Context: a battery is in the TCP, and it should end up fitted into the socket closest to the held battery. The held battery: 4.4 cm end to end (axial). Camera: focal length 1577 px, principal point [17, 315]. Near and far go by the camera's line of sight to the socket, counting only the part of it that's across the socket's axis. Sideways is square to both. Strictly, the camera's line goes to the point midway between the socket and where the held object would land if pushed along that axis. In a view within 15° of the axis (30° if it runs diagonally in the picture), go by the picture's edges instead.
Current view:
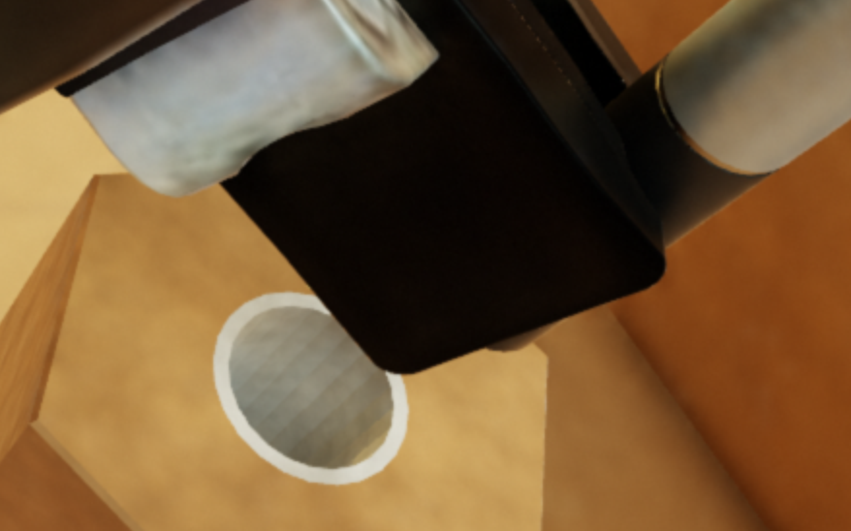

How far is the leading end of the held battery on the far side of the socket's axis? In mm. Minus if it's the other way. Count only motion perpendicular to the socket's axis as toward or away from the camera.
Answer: +3.9
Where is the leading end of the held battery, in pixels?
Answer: [484, 295]
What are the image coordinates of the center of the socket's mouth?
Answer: [312, 385]
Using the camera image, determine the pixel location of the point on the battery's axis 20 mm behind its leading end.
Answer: [661, 157]
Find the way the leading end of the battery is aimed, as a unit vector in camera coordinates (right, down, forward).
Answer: [-0.36, 0.46, 0.82]
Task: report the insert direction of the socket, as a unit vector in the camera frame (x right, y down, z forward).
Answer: [-0.32, 0.49, 0.81]
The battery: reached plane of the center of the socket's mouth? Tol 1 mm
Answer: no
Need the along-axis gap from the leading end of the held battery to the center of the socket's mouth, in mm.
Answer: 17.7 mm
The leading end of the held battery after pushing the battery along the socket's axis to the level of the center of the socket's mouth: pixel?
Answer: [371, 397]
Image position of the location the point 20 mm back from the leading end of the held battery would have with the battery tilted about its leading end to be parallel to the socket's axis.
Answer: [649, 146]
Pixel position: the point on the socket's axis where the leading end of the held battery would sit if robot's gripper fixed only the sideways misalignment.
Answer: [419, 280]
